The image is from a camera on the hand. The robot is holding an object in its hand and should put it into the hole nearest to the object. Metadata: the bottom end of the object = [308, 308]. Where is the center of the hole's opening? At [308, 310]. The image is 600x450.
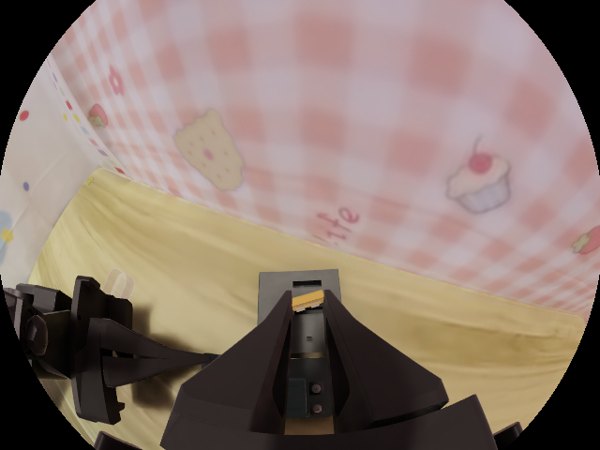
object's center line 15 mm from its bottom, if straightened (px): [307, 303]
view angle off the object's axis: 19 degrees
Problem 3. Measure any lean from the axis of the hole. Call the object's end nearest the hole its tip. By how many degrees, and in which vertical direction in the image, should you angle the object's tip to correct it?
9° up
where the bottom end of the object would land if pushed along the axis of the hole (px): [308, 310]
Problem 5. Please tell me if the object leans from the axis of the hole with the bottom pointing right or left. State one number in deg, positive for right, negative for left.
+1
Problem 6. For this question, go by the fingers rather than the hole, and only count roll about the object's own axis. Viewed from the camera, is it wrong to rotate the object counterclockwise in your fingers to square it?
Yes
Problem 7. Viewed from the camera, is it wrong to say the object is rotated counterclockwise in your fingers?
No
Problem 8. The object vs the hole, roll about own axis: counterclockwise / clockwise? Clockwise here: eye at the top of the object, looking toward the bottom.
counterclockwise
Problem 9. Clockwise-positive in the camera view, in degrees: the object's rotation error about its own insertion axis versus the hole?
-15°
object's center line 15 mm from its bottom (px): [307, 299]
